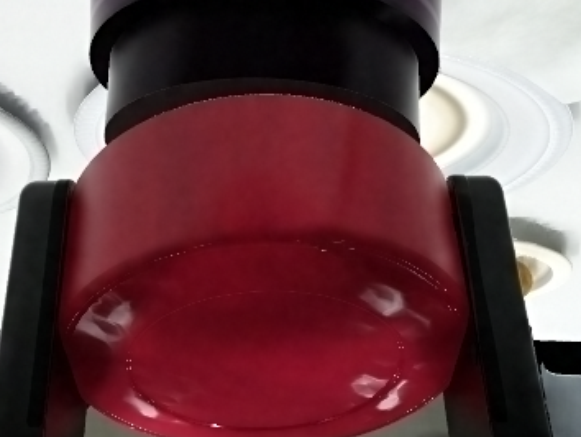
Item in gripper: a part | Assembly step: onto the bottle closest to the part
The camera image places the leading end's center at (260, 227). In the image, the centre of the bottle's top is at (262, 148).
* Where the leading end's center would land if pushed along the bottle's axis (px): (262, 149)

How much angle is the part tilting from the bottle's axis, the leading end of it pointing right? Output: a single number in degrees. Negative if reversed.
-3
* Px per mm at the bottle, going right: 7.5
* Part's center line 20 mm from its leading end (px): (265, 360)

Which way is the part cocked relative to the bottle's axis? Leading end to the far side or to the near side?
Far side

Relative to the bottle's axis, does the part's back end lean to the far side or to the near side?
Near side
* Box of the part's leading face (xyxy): [68, 92, 449, 327]
